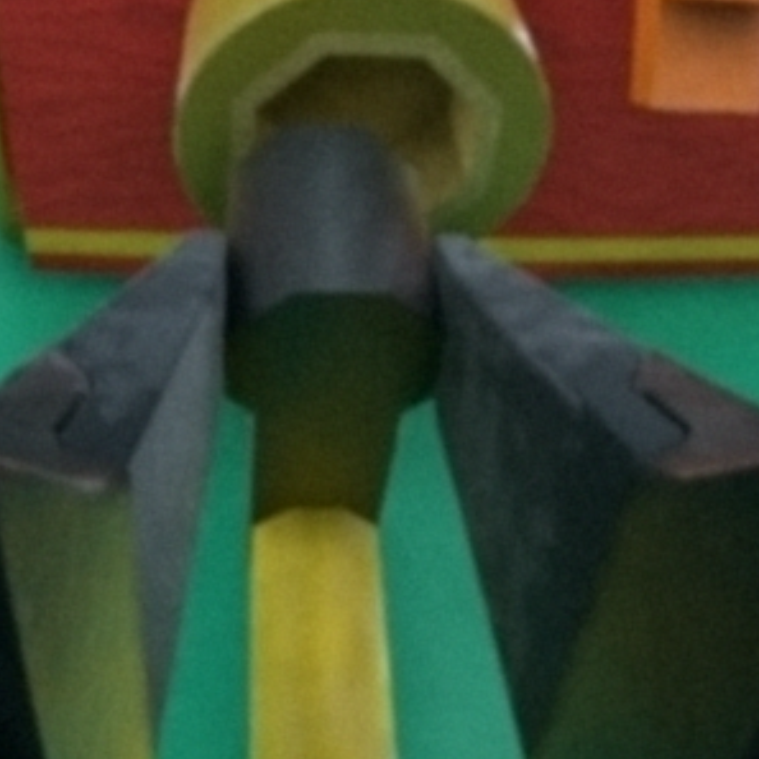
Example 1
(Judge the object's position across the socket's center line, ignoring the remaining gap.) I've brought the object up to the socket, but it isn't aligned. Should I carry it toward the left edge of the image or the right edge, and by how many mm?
The right edge, 6.1 mm
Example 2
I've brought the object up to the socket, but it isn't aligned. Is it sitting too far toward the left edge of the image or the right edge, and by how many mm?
The left edge, 6.1 mm
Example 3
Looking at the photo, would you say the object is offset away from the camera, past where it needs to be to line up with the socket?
Yes
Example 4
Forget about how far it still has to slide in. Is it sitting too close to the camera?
No
